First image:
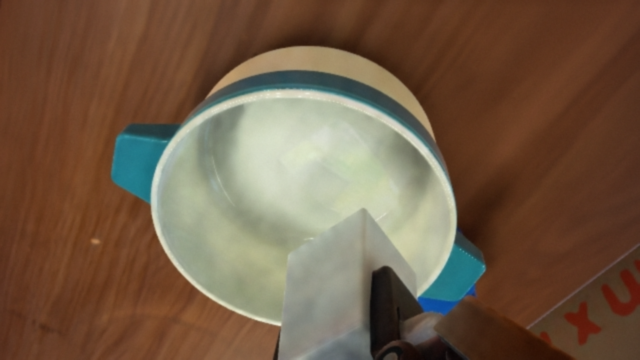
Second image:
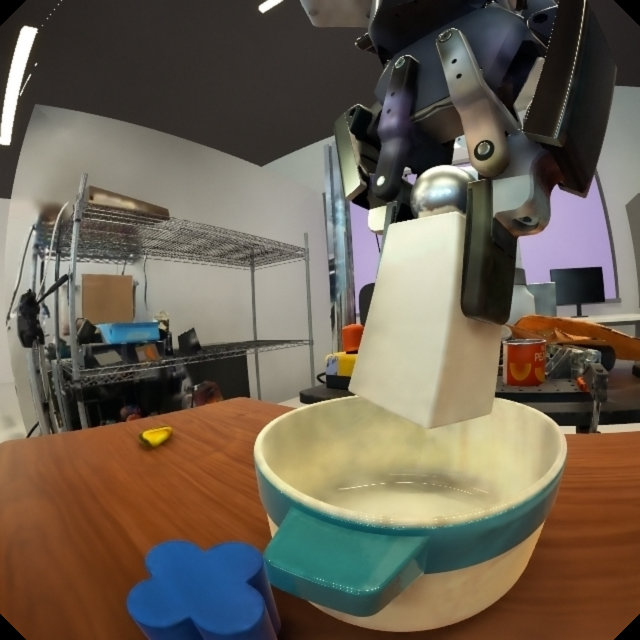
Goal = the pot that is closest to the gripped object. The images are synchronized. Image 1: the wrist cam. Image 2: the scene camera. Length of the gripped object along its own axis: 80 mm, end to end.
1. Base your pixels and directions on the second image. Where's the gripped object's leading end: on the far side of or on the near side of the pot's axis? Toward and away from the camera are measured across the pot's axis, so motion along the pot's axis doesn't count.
Near side
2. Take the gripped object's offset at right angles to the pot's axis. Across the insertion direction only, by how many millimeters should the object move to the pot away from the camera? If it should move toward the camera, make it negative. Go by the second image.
+22 mm
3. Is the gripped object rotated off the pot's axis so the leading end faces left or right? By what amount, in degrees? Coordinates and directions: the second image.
Left, 11°
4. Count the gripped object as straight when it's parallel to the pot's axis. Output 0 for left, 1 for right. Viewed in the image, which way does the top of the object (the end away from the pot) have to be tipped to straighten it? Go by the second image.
0
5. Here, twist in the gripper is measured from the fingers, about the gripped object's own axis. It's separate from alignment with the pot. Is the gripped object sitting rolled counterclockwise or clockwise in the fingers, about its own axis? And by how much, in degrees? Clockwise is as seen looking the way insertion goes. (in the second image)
Clockwise, 1°
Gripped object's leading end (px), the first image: x=352, y=264
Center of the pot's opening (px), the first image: x=299, y=232
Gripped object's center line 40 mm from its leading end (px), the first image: x=350, y=337
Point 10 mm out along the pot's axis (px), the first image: x=296, y=249
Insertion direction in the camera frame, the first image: [0.09, -0.57, 0.82]
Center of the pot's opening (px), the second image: x=410, y=427
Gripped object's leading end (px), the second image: x=421, y=404
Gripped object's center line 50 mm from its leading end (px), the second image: x=445, y=251
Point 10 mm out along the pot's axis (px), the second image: x=411, y=403
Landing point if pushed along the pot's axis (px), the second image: x=419, y=449
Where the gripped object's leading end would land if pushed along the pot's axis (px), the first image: x=353, y=236
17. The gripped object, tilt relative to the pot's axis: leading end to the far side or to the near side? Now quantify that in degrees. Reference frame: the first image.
Far side, 11°
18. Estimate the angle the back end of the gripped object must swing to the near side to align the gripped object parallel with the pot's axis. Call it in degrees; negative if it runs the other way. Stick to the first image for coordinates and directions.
-11
